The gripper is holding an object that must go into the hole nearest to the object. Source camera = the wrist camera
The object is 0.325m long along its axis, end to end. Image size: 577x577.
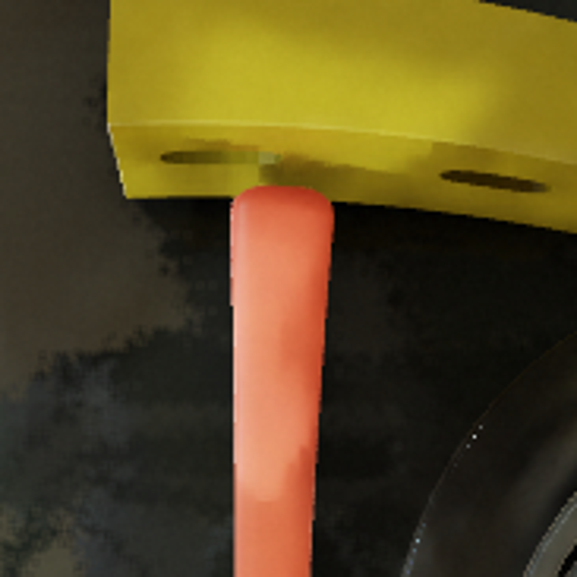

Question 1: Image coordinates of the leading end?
(283, 188)

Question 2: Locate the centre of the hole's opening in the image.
(221, 157)

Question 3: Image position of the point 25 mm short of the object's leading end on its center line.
(279, 303)

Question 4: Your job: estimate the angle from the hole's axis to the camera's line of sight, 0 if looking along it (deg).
75

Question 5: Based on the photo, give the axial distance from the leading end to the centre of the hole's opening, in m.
0.0056

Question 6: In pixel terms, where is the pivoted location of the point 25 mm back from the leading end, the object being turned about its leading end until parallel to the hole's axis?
(280, 304)

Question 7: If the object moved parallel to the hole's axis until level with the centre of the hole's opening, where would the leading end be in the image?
(283, 163)

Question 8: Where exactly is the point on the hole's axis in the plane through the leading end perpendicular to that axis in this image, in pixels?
(220, 183)

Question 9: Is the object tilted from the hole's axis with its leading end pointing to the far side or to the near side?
Far side

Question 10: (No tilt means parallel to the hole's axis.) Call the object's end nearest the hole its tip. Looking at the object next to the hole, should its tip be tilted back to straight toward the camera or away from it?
Its tip should be tilted back toward the camera.

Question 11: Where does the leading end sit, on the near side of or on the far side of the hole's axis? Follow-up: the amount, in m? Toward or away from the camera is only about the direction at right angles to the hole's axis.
Unclear from this view: somewhere between 0.0040 m to the near side and 0.0080 m to the far side. A closer look or another angle would help.
